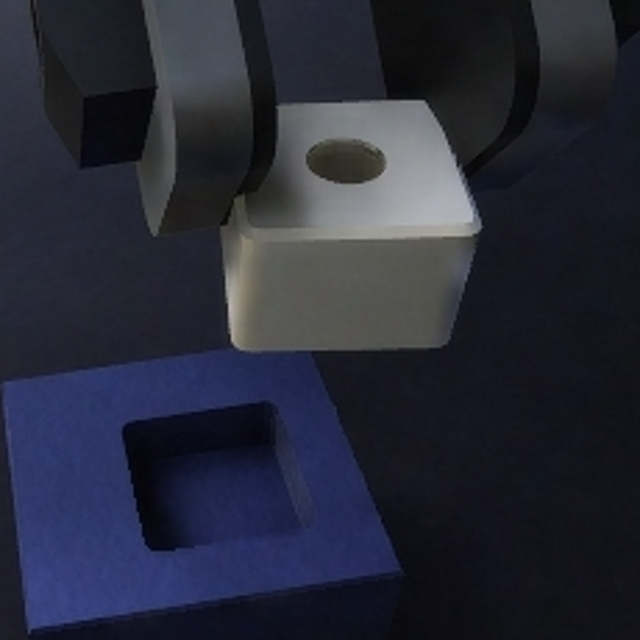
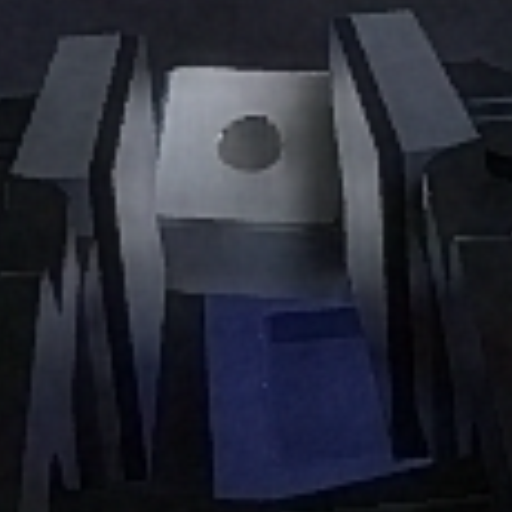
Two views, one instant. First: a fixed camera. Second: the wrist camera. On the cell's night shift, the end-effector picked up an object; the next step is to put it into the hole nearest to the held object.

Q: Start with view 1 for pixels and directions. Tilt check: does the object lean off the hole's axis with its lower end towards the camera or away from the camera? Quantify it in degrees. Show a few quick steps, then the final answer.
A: If it were straight, the object would be seen about 50° from end-on
It's seen about 49° from end-on
Its top leans 50 - 49 = 1° towards the camera, so its lower end points away from the camera
Answer: away, 1 deg

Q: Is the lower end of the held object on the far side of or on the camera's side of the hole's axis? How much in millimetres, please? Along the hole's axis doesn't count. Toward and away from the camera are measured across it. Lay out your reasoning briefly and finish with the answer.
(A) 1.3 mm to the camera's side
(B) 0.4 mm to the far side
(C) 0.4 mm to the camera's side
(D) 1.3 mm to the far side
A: View 1: lower end at (326, 283), hole at (214, 472)
View 2: lower end at (258, 219), hole at (348, 380)
Let g be the gap along the axis, d the offset away from view 1's camera, and s the offset to the right in view 1
s ≈ 8.8 mm
In view 1 it looks 15.8 mm out along the axis: 0.63 g + 0.78 d - 0.05 s = 15.8
In view 2 it looks 14.4 mm out along the axis: 0.43 g - 0.88 d + 0.17 s = 14.4
Solving: g = 27.4 mm, d = -1.3 mm
Answer: A

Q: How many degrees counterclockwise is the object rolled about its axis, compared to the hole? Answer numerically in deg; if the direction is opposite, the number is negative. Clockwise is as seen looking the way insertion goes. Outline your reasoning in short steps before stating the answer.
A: Across its lower end, its midline runs from (225, 285) to (429, 280)
Matched to the hole, that would run from (227, 296) to (425, 269)
So it's rolled about 9° clockwise
Answer: -9

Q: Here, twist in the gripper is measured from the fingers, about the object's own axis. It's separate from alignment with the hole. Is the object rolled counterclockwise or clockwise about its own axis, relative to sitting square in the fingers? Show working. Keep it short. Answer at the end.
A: Across its lower end, its midline runs from (225, 285) to (429, 280)
Square in the fingers, that would run from (227, 296) to (425, 269)
So it's rolled about 9° clockwise
Answer: clockwise

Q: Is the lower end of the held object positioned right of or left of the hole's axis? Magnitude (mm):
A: right, 8.8 mm

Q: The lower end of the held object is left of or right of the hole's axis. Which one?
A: right

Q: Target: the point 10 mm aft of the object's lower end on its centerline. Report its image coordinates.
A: (342, 182)

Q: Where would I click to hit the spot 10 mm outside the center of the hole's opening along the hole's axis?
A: (216, 407)

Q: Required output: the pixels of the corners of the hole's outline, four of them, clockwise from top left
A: (119, 423), (275, 399), (321, 526), (146, 554)

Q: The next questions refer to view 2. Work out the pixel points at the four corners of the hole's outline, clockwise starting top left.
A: (259, 314), (421, 300), (442, 448), (271, 463)

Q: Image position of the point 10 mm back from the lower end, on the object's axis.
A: (252, 157)

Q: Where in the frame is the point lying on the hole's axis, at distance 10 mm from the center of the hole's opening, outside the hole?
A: (349, 336)

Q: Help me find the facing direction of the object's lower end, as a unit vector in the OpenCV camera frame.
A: [0.04, 0.66, 0.75]

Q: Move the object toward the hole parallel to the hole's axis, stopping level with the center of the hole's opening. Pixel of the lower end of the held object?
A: (269, 354)

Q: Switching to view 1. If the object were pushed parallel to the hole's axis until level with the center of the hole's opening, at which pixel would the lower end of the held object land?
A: (300, 488)
